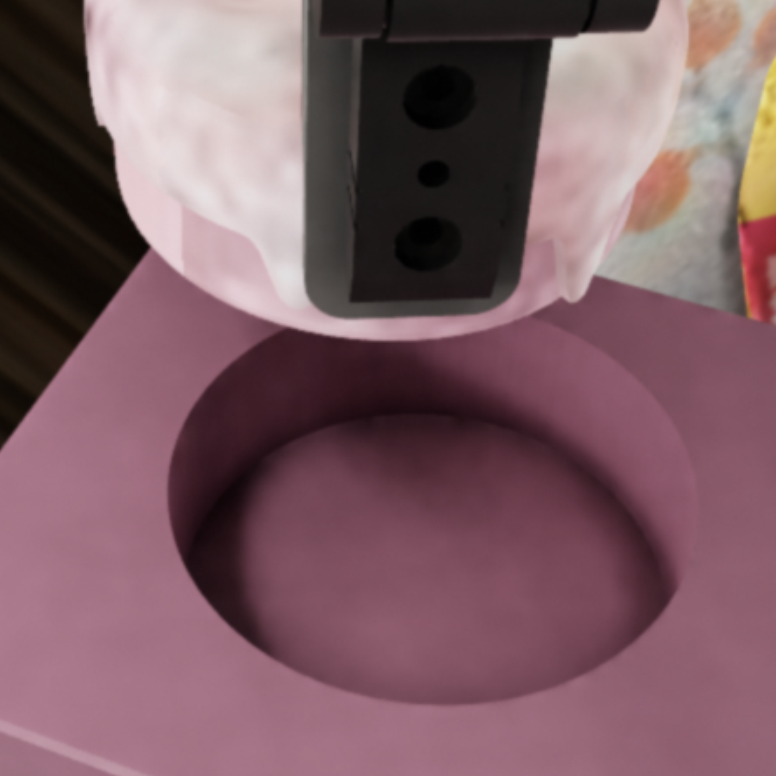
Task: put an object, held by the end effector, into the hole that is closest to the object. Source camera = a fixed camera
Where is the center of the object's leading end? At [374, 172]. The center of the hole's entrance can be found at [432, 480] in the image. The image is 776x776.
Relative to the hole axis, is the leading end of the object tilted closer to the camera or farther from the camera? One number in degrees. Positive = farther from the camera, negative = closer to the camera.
-1
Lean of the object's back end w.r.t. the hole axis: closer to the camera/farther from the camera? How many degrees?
1 degree farther
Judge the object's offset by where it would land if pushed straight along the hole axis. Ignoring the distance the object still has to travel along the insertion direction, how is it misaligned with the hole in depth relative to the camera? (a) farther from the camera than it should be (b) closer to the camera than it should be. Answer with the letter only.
a
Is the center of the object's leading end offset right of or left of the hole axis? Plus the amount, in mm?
9 mm left
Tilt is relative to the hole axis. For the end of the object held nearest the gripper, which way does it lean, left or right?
right
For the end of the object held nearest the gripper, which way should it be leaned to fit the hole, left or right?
left
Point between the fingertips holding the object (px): [377, 98]
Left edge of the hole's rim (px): [169, 466]
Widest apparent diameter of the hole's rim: 531 px
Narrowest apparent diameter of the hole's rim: 402 px
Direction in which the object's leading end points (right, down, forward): [-0.06, 0.66, 0.75]
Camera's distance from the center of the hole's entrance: 21.1 cm
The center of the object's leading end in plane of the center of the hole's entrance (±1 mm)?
No
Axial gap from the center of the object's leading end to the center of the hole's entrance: 35 mm
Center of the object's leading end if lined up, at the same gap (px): [449, 279]
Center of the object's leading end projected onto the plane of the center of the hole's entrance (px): [368, 375]
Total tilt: 2 degrees
